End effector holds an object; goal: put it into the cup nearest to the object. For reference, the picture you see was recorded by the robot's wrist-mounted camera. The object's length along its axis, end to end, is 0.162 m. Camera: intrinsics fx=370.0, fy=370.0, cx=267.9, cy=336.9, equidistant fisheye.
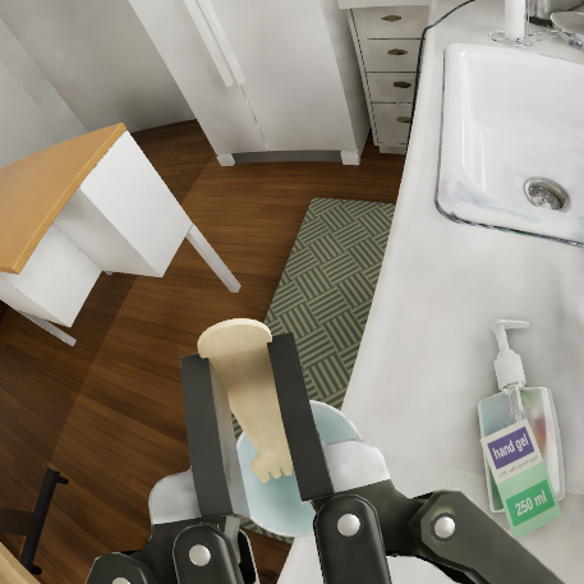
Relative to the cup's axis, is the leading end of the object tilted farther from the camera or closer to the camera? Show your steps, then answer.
Leading end at [283, 476]
50 mm back along its center line: [276, 456]
If it were straight, that would be at [254, 466]
The difference has a component of 15.4 px closer to the camera
At about 1.95 px/mm, that's 15.4 / 1.95 = 7.9 mm
Its back end leans asin(7.9 / 50) = 9° that way, so its leading end points farther from the camera
Answer: Farther

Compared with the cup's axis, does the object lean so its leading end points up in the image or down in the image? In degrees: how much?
10 degrees down

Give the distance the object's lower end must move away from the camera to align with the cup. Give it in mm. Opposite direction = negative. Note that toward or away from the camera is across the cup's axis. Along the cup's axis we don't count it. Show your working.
Leading end at [283, 476], cup at [295, 466]
Gap along the axis ≈ 4.6 mm
Pushed straight in, it lands at [285, 477]
Its miss has a component of 5.4 px farther from the camera
Scale that way ≈ 1.55 px/mm
Offset = 5.4 / 1.55 = 3.5 mm
Answer: -3.5
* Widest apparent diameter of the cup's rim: 134 px
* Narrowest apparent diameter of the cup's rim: 128 px
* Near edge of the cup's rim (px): [359, 490]
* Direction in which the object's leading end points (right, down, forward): [0.11, 0.54, 0.84]
